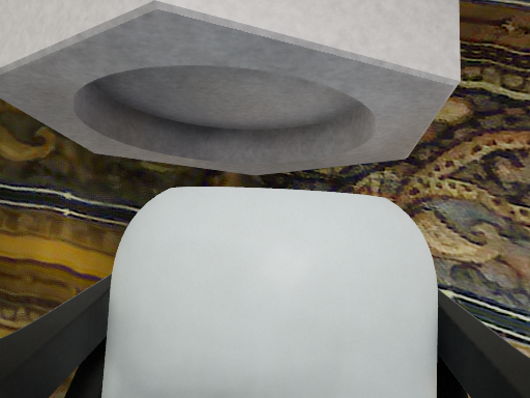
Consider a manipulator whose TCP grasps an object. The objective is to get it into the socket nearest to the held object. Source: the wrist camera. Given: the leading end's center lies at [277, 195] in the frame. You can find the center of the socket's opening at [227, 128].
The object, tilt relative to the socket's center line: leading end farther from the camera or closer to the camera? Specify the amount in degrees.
7 degrees closer
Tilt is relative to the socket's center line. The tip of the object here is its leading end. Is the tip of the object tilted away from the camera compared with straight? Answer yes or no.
no
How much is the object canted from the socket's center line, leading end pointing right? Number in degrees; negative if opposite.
0
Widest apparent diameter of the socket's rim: 305 px
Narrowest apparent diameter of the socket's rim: 95 px
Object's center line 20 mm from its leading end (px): [273, 286]
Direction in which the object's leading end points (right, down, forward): [0.05, -1.00, 0.04]
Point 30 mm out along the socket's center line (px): [219, 263]
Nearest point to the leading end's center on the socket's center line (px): [223, 192]
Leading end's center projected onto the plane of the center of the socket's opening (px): [280, 131]
